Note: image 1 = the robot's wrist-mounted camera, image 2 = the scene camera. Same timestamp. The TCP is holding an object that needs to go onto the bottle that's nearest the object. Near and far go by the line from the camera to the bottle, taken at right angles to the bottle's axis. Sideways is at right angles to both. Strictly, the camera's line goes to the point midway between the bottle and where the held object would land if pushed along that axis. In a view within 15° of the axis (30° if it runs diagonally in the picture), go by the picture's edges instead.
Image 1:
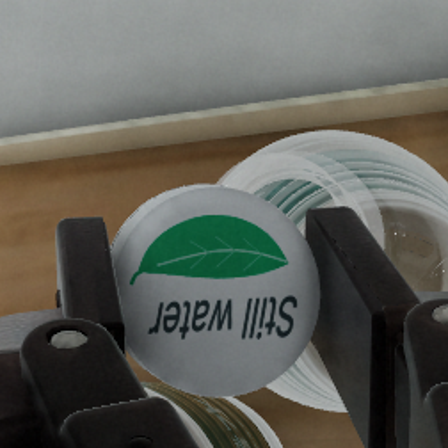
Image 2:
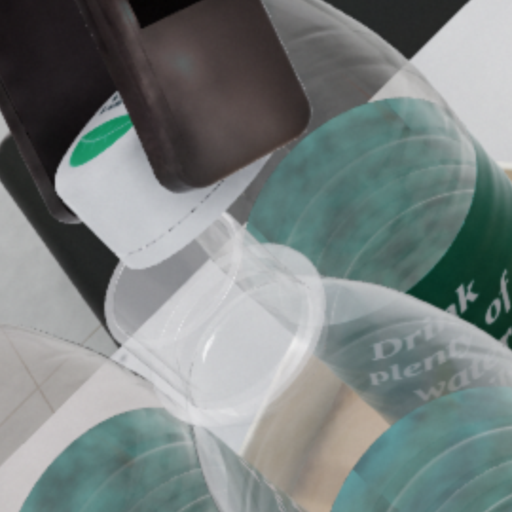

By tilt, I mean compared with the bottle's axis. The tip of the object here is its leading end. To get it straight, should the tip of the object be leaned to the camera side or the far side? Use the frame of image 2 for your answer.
Lean it 23° to the far side.
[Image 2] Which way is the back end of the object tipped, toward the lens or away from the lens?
Away from the lens
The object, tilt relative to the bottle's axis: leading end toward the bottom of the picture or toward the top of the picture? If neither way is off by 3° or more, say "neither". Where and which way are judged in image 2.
neither
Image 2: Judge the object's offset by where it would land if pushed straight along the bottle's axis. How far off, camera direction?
5 mm too close to the camera.
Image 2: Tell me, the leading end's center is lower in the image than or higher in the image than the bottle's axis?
Higher
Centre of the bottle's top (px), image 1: [274, 226]
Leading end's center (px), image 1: [203, 285]
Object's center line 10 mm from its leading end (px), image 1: [212, 289]
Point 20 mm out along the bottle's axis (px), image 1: [249, 210]
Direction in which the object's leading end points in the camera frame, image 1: [0.00, 0.12, 0.99]
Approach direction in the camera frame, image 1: [0.36, 0.25, 0.90]
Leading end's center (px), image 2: [207, 184]
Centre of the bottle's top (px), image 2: [171, 275]
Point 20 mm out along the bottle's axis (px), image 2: [90, 203]
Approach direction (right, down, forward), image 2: [0.58, 0.57, 0.58]
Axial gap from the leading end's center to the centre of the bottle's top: 0.011 m
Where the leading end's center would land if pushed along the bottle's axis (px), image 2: [249, 225]
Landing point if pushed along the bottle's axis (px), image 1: [219, 291]
